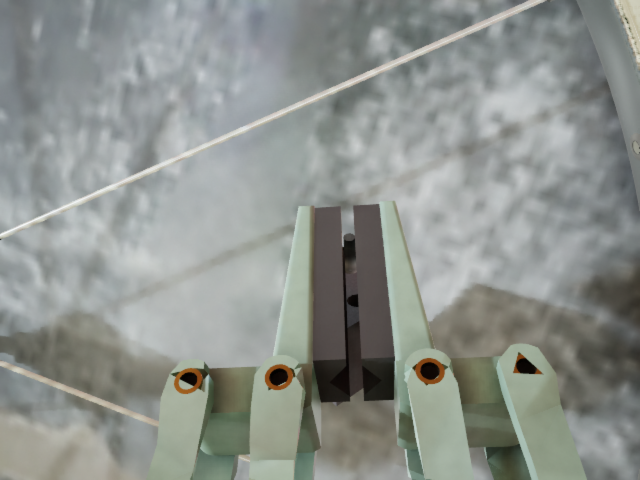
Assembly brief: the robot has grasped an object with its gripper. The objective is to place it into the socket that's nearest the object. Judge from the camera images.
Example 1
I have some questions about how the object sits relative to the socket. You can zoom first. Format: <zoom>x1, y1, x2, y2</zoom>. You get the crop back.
<zoom>280, 200, 420, 340</zoom>
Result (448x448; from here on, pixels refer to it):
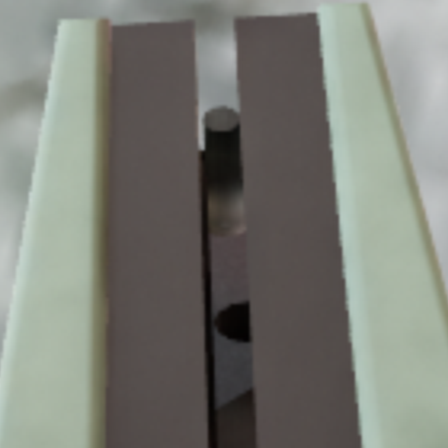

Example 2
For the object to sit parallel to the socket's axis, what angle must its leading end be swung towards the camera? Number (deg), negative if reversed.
+13

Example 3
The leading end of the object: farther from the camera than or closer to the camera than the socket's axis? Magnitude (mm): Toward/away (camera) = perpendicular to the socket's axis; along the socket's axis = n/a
2.3 mm farther
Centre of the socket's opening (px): (248, 321)
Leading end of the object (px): (226, 220)
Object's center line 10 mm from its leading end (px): (222, 146)
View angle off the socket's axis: 54°
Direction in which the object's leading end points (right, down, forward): [0.08, 0.74, 0.67]

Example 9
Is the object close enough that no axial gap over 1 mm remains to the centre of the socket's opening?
No
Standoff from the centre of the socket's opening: 10.8 mm
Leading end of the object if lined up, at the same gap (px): (244, 232)
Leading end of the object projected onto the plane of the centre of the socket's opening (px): (231, 309)
